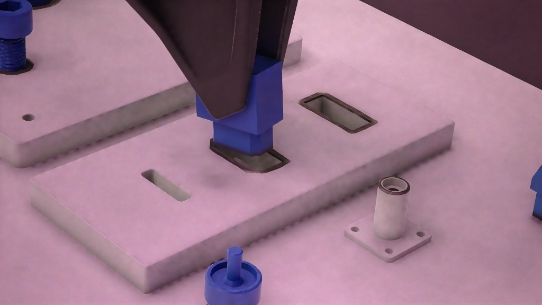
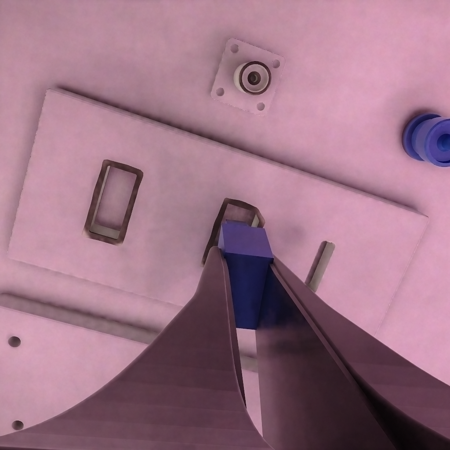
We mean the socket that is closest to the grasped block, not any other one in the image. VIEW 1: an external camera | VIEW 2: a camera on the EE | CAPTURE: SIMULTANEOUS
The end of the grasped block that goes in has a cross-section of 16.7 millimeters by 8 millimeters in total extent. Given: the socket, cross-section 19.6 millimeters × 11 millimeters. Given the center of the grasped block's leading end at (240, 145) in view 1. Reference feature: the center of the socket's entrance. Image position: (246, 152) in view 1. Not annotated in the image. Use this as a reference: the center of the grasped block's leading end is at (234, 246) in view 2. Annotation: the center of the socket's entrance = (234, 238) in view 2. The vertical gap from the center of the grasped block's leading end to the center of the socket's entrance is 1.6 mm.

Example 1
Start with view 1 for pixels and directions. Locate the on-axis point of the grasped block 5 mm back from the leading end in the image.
(240, 129)

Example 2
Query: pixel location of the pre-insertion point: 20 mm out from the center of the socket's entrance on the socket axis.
(250, 89)

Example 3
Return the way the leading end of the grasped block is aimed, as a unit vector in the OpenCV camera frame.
[0.02, 0.89, 0.46]

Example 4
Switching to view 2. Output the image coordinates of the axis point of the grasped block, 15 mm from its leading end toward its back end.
(238, 271)

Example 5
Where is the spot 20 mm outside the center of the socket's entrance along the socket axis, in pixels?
(241, 263)

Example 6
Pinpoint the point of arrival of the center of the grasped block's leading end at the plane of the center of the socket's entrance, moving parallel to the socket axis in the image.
(234, 244)

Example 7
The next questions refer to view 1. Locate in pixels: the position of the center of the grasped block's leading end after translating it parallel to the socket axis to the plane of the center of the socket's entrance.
(240, 150)

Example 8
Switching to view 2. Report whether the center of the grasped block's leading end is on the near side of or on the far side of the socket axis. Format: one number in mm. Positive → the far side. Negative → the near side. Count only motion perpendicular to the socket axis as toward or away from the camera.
2

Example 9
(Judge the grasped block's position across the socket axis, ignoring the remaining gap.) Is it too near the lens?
No

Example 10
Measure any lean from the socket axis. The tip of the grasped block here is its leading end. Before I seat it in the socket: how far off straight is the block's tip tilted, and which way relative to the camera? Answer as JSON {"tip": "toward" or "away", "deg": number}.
{"tip": "toward", "deg": 6}

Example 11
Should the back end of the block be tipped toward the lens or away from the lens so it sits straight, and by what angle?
Toward the lens, 6°

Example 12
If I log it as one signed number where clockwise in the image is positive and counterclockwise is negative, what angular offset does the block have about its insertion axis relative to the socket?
-11°

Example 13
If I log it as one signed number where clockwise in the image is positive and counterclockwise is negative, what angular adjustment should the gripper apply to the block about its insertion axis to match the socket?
11°

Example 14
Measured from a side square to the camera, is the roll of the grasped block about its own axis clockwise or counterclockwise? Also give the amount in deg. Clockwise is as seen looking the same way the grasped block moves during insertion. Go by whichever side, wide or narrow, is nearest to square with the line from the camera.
18° clockwise

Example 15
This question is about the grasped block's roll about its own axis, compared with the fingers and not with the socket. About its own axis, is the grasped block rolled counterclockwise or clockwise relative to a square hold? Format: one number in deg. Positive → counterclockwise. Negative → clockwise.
-1

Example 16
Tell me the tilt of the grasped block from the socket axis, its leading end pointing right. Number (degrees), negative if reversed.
3

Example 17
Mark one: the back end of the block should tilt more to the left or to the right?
right

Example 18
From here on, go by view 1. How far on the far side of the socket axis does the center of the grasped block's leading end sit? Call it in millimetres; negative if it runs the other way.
1

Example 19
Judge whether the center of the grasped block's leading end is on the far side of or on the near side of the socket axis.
Far side
